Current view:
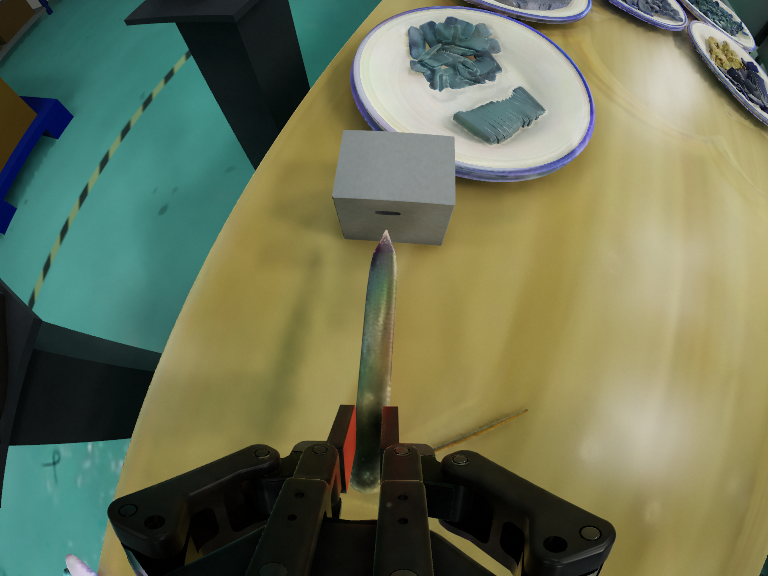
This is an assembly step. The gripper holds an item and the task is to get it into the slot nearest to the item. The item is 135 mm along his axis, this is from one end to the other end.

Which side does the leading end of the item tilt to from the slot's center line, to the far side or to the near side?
Far side

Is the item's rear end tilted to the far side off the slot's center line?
No

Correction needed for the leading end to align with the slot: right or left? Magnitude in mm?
0 mm

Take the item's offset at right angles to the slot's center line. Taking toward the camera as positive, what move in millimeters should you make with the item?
-5 mm

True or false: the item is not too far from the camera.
True

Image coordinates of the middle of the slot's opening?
x=387, y=213

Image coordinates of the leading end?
x=386, y=229

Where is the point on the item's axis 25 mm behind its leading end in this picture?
x=383, y=270

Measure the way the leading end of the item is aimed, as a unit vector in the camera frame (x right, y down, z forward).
[0.07, -0.91, 0.41]

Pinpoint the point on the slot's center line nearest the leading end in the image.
x=385, y=233

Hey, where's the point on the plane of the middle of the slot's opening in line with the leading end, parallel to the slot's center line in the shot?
x=388, y=208
